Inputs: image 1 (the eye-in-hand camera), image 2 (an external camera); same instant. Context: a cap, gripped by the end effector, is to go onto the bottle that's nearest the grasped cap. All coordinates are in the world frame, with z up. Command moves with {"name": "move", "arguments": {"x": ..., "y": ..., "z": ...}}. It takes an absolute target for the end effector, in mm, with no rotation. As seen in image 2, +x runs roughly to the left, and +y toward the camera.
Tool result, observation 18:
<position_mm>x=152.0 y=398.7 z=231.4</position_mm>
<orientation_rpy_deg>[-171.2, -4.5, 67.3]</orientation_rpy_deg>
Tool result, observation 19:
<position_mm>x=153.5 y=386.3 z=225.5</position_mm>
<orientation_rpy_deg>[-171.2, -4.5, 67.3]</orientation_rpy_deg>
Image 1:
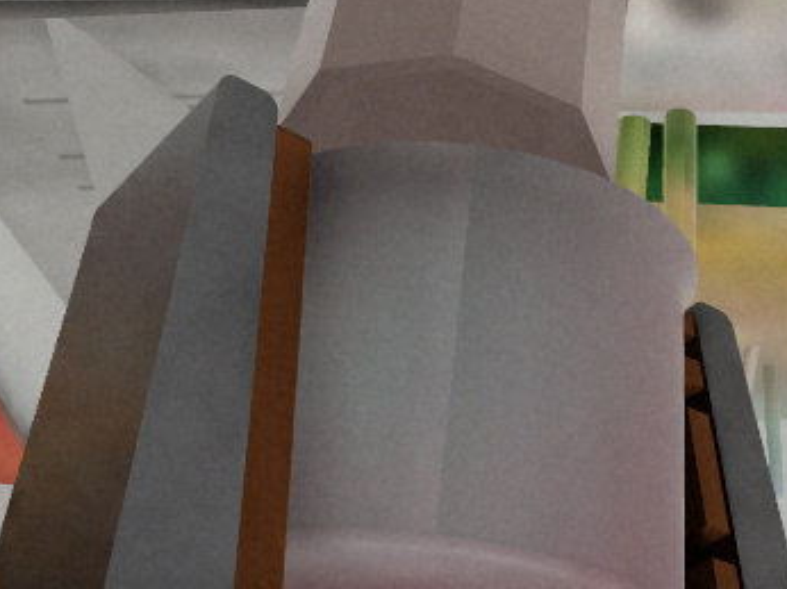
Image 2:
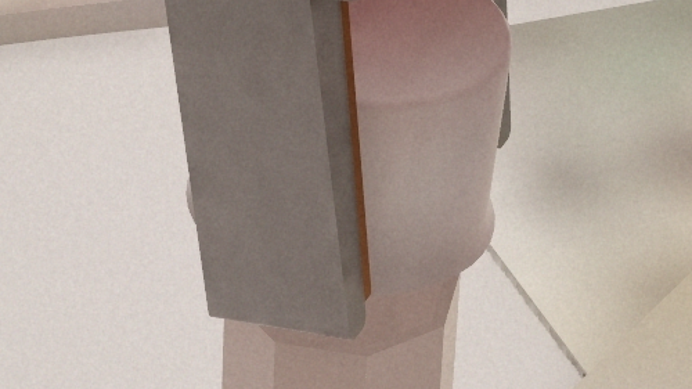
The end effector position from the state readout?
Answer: x=153.5 y=386.3 z=225.5
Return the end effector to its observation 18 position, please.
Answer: {"name": "move", "arguments": {"x": 152.0, "y": 398.7, "z": 231.4}}
